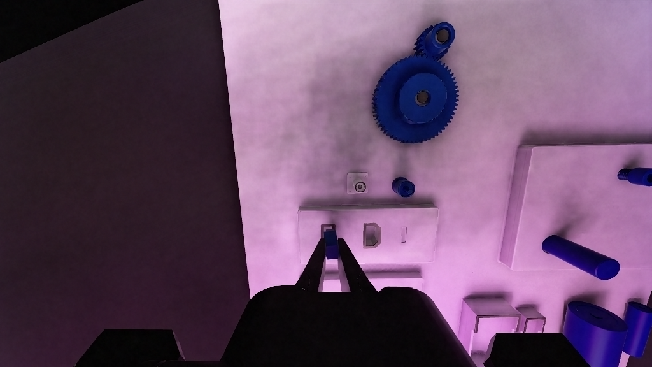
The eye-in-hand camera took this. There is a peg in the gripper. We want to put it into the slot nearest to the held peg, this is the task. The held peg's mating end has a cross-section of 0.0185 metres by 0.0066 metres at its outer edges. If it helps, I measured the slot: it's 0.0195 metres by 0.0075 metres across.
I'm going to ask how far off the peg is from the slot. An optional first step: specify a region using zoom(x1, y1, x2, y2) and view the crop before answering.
zoom(280, 210, 380, 310)
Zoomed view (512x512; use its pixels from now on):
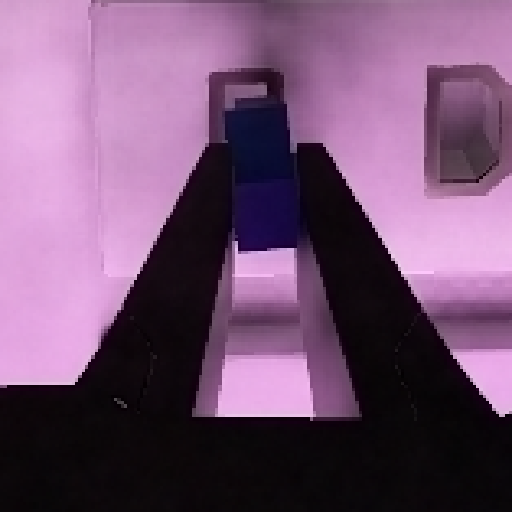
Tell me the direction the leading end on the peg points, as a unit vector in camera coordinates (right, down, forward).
[-0.01, -0.08, 1.00]
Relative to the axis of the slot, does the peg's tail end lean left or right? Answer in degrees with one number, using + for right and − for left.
0.4
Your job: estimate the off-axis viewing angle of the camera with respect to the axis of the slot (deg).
26.1 deg
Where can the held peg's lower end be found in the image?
(260,152)
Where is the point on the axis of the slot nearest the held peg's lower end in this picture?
(247,154)
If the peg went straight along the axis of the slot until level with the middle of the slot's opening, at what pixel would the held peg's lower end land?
(259,136)
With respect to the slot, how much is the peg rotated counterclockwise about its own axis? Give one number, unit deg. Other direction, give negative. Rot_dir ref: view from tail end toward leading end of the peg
5.9
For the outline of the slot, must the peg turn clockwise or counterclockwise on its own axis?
clockwise
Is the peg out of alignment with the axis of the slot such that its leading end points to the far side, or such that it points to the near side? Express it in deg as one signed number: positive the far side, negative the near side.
7.5
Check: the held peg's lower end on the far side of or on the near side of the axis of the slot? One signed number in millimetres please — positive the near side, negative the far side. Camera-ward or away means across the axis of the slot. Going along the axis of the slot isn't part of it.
0.3
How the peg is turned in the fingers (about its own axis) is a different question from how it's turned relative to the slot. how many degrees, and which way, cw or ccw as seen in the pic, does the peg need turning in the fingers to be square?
7.5° cw
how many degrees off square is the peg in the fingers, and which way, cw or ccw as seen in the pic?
7.5° ccw
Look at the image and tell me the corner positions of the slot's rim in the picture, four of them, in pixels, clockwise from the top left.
(222,83), (268,82), (269,191), (224,192)
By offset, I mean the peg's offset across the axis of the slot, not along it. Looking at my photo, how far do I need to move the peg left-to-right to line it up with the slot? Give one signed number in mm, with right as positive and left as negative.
-2.2 mm
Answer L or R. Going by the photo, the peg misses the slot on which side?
R
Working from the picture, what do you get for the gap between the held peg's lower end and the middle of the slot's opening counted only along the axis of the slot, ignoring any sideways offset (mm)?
5.7 mm
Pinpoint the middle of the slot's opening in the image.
(246,138)
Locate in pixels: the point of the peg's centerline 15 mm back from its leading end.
(263,187)
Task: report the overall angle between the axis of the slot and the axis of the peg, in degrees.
7.5 deg
